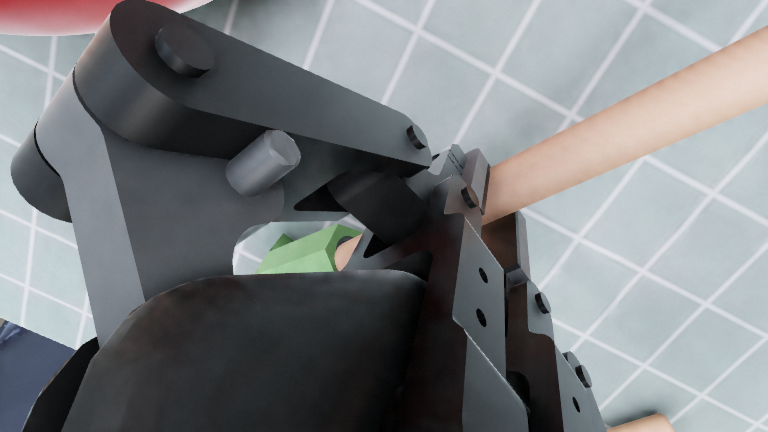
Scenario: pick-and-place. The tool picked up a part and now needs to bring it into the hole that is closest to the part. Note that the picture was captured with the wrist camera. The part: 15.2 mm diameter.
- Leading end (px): (345, 263)
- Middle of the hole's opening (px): (351, 256)
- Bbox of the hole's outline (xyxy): [338, 238, 364, 275]
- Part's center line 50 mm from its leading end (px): (448, 215)
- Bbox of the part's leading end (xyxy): [332, 247, 358, 280]
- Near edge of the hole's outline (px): (339, 260)
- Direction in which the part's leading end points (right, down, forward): [-0.73, 0.38, 0.56]
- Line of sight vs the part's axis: 48°
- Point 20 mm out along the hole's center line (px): (387, 244)
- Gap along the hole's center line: 4.6 mm
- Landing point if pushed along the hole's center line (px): (337, 266)
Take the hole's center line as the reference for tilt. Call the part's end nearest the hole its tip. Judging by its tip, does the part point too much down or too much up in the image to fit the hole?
down
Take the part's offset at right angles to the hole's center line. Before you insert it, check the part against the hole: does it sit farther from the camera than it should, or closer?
Closer
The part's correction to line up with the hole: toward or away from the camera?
Away
